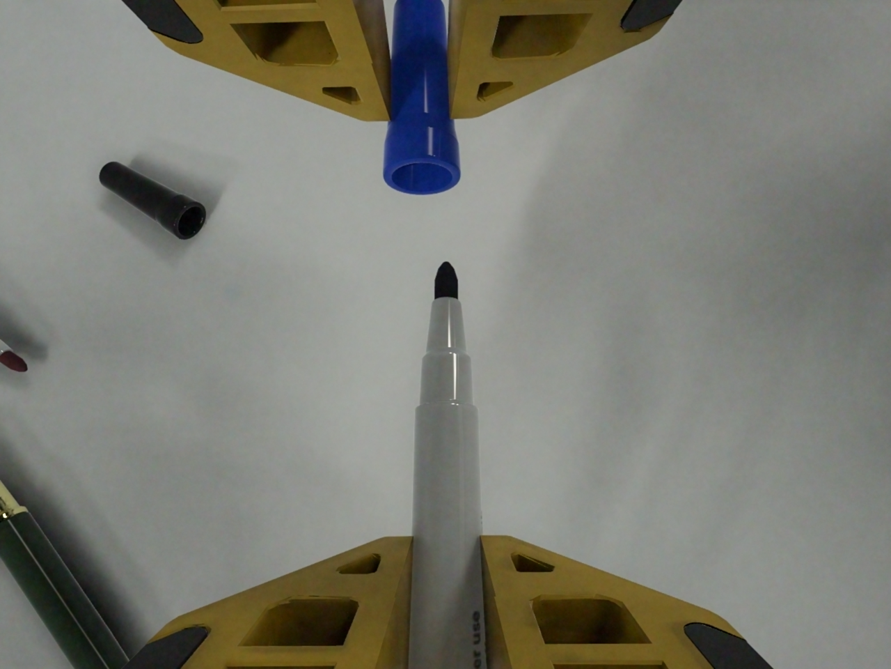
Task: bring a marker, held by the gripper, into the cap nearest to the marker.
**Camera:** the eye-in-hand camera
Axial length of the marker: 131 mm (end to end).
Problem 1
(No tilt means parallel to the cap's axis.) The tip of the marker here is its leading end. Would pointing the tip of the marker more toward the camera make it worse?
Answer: No
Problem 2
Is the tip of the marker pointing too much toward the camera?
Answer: No
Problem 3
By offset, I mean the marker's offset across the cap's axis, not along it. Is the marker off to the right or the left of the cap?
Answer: It's off to the right.
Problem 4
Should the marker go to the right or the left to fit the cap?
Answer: It should go to the left.
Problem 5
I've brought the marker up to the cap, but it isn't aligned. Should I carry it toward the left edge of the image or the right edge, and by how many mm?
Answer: The left edge, 4.2 mm
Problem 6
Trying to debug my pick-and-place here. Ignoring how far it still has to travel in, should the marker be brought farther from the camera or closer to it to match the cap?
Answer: Closer
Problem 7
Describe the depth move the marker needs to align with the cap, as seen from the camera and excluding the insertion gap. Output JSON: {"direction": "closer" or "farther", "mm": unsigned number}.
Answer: {"direction": "closer", "mm": 12.0}
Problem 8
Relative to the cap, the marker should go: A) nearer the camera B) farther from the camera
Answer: A
